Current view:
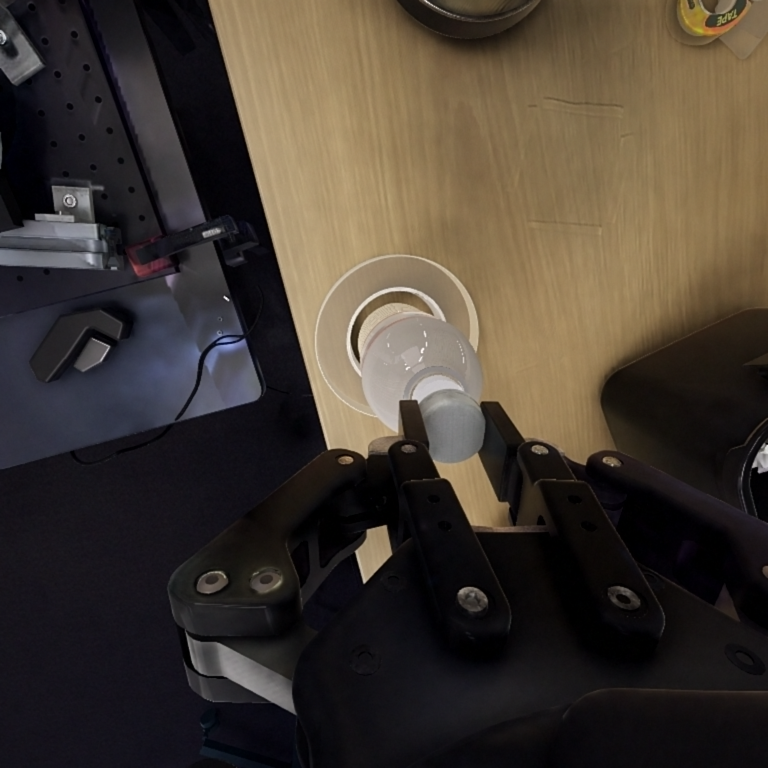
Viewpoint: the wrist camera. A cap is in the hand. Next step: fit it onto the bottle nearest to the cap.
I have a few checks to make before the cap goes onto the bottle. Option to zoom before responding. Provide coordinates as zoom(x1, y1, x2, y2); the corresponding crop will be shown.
zoom(380, 380, 500, 500)
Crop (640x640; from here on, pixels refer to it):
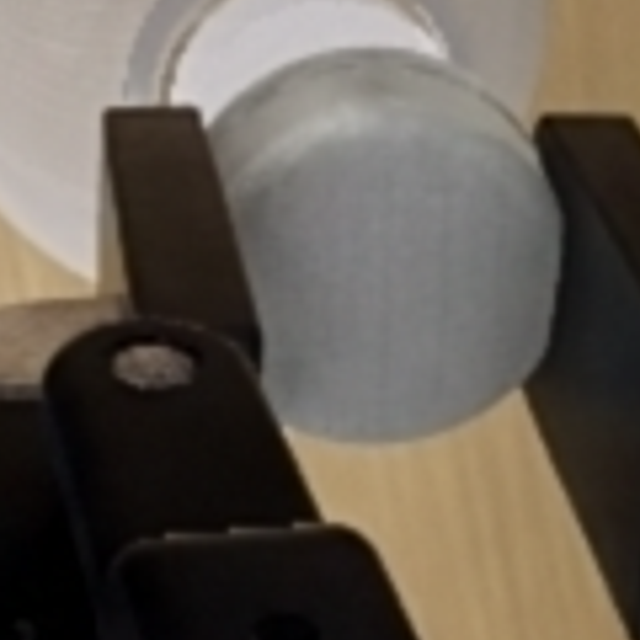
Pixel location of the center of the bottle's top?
(326, 138)
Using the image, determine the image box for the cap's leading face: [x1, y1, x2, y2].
[174, 45, 545, 379]
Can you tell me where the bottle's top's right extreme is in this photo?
(467, 135)
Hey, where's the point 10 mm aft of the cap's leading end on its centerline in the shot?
(381, 279)
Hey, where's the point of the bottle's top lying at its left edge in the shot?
(184, 142)
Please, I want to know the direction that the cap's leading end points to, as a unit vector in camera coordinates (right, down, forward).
[-0.02, -0.37, 0.93]
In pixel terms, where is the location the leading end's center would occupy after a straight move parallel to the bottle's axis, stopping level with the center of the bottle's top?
(338, 186)
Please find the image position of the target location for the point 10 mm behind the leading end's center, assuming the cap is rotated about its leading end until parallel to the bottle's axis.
(389, 262)
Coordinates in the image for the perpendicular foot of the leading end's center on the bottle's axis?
(347, 167)
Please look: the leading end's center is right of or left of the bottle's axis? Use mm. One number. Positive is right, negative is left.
1.1
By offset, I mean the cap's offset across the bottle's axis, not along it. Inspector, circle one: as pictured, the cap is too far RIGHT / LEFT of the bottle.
Right
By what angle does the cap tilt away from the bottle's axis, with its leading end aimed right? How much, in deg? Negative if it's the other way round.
3
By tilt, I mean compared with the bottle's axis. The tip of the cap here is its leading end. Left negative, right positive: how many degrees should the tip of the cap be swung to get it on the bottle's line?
-3°
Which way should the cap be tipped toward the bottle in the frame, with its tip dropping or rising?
dropping
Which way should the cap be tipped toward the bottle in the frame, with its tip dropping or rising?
dropping
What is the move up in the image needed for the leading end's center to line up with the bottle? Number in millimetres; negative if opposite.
3.9
